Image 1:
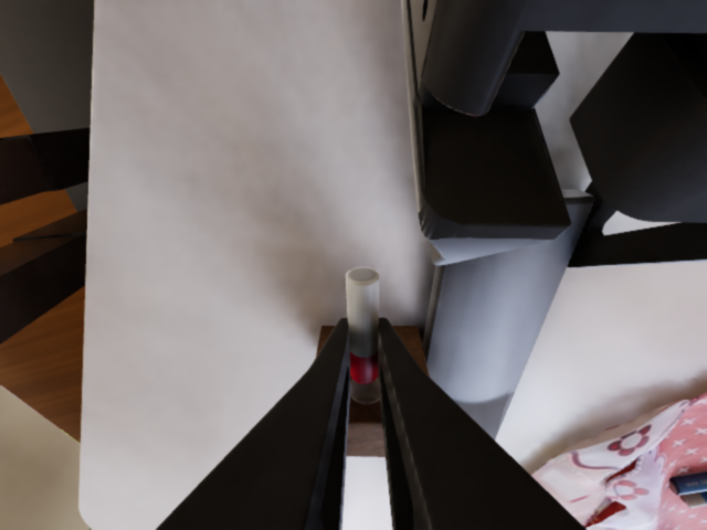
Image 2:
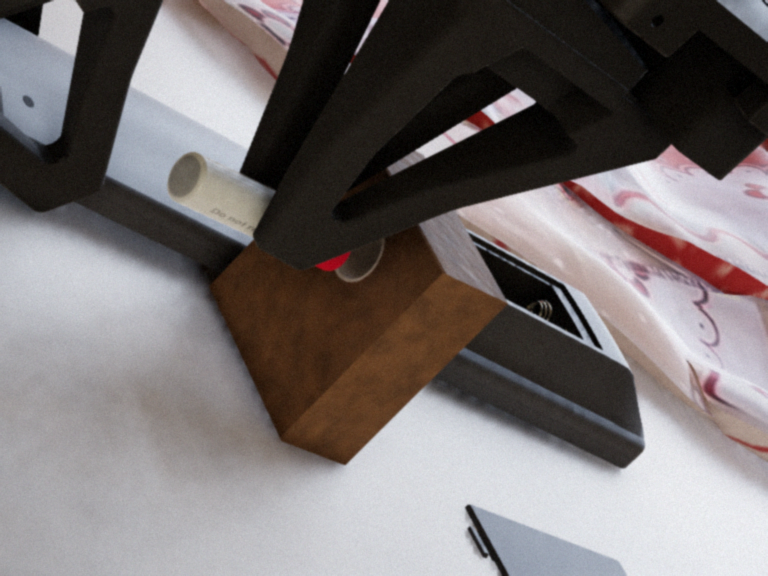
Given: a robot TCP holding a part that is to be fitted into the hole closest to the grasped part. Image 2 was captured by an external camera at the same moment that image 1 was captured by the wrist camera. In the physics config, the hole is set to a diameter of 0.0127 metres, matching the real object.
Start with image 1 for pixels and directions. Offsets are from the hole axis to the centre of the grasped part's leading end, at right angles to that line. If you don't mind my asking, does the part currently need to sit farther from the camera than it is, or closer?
closer
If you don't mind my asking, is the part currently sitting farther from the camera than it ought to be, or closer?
farther
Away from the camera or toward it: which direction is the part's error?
Away from the camera.
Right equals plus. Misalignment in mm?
-0.7 mm
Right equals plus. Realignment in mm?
0.7 mm
